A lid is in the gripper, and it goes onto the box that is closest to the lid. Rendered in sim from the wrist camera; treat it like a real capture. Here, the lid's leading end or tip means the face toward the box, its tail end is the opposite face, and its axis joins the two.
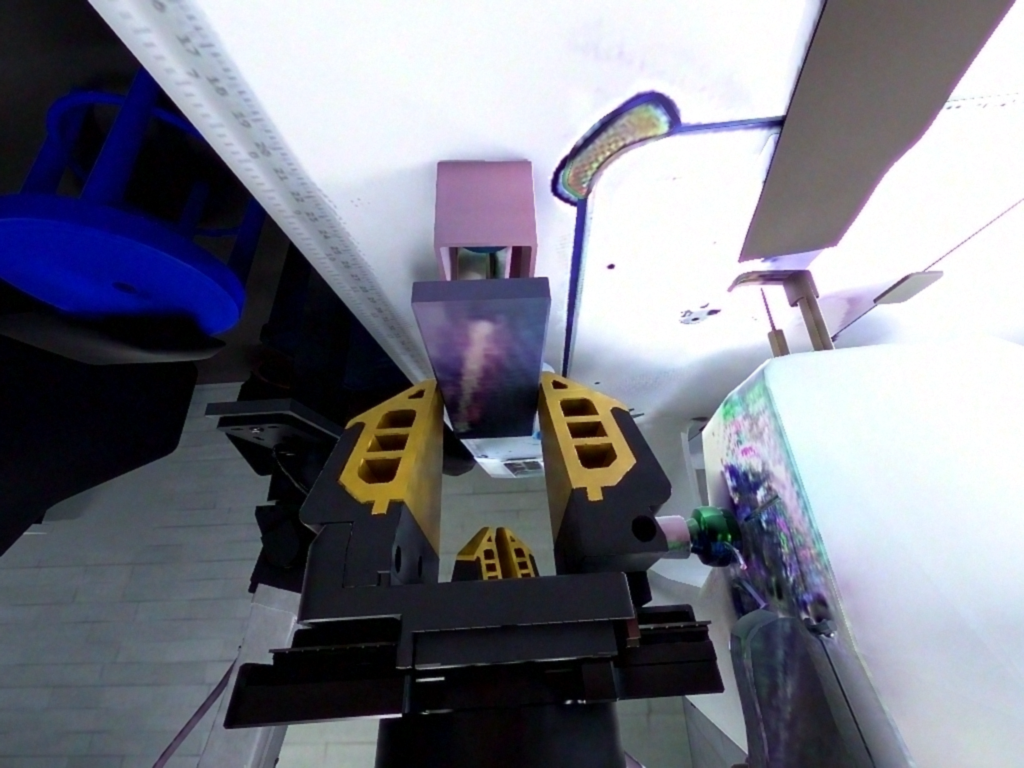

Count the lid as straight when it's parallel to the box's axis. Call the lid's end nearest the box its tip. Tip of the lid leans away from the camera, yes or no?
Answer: Yes

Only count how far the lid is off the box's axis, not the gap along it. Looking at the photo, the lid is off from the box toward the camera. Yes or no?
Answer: Yes

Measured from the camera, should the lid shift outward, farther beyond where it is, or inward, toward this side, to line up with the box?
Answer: Outward
